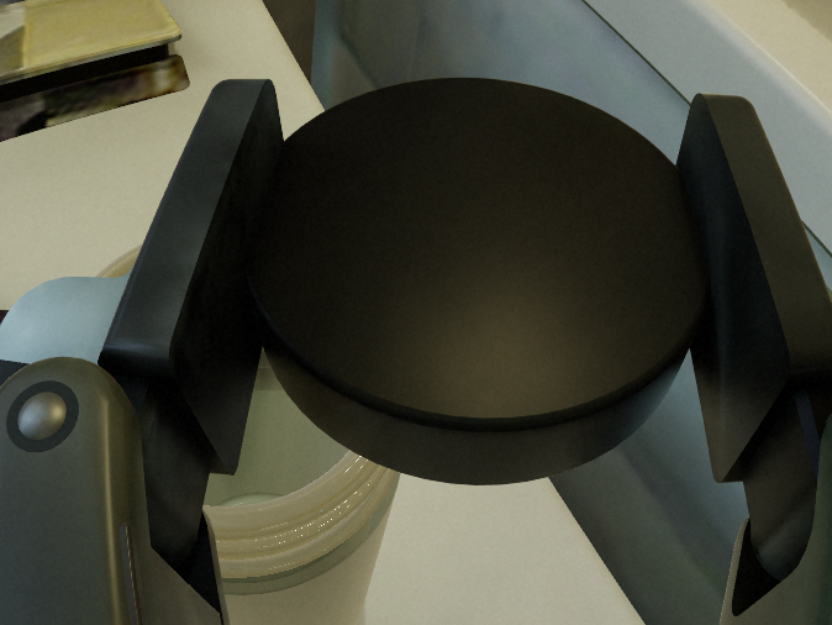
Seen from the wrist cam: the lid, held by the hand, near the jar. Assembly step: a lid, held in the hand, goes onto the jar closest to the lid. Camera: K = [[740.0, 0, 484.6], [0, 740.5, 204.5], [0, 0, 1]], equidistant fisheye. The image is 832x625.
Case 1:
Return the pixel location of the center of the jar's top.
(225, 356)
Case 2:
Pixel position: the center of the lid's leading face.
(473, 289)
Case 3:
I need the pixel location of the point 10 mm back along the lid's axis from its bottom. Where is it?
(477, 232)
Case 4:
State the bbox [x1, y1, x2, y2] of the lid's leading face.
[257, 149, 684, 485]
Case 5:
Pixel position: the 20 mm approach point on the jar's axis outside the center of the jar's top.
(210, 245)
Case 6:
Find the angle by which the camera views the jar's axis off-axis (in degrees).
32°
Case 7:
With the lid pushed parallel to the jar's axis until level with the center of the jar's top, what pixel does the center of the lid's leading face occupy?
(462, 323)
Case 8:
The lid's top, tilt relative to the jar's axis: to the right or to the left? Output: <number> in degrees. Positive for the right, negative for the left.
-8
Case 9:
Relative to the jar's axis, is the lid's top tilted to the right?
no
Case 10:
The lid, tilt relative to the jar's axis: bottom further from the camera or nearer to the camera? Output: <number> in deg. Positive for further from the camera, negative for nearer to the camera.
0
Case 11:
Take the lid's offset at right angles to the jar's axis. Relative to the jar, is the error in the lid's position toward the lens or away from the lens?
Away from the lens
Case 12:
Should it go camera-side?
Yes.
